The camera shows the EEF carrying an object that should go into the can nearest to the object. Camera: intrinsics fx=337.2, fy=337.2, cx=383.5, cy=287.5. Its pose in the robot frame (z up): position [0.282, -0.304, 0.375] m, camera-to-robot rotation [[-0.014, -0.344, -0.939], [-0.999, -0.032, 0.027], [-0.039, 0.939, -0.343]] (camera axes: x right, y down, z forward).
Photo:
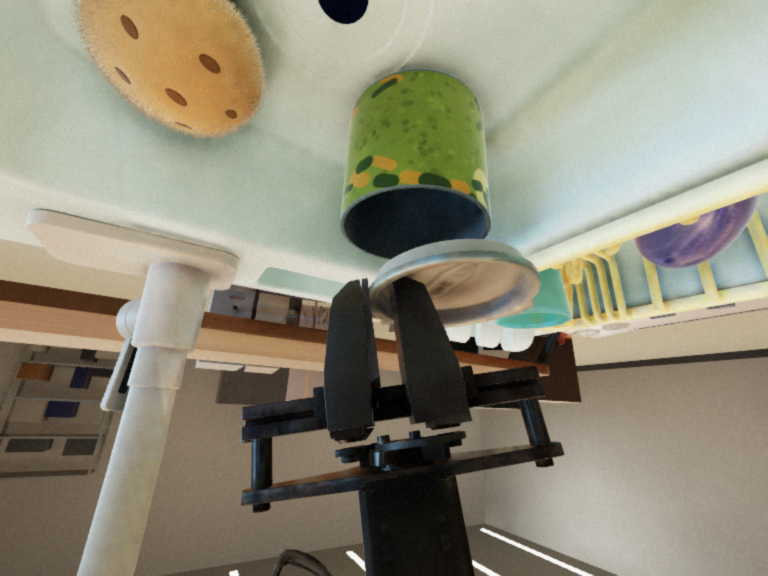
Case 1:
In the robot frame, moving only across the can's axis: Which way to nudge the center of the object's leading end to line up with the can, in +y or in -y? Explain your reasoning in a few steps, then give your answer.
Move right ≈ -14.0 mm, along [0.12, -0.99, 0.00]
Move away from the camera ≈ 1.1 mm, along [-0.99, -0.12, 0.00]
y: -14.0 × -0.99 + 1.1 × -0.12 = 13.7 mm
Answer: +y

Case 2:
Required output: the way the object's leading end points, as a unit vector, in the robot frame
[-0.09, 0.09, -0.99]

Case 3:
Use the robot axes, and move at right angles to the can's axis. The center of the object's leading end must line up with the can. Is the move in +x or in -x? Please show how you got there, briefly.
Move right ≈ -14.0 mm, along [0.12, -0.99, 0.00]
Move away from the camera ≈ 1.1 mm, along [-0.99, -0.12, 0.00]
x: -14.0 × 0.12 + 1.1 × -0.99 = -2.8 mm
Answer: -x

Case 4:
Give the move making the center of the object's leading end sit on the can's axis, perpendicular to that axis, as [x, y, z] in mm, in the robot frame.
[-2.8, 13.7, 0.0]

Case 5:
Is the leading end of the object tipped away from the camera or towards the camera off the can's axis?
Away

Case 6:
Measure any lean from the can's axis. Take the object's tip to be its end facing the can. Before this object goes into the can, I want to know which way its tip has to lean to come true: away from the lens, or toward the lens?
Toward the lens

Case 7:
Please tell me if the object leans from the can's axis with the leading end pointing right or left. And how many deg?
6° left

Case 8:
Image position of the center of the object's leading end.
(448, 279)

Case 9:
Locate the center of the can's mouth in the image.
(414, 231)

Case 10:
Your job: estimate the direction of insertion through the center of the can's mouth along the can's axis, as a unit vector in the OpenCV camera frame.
[0.04, -0.94, 0.34]

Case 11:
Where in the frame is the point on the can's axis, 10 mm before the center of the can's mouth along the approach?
(414, 252)

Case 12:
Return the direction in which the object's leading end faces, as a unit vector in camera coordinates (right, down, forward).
[-0.05, -0.90, 0.43]

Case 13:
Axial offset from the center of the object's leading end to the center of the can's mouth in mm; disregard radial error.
22.7 mm

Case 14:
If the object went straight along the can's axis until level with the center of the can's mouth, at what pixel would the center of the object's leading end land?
(447, 229)
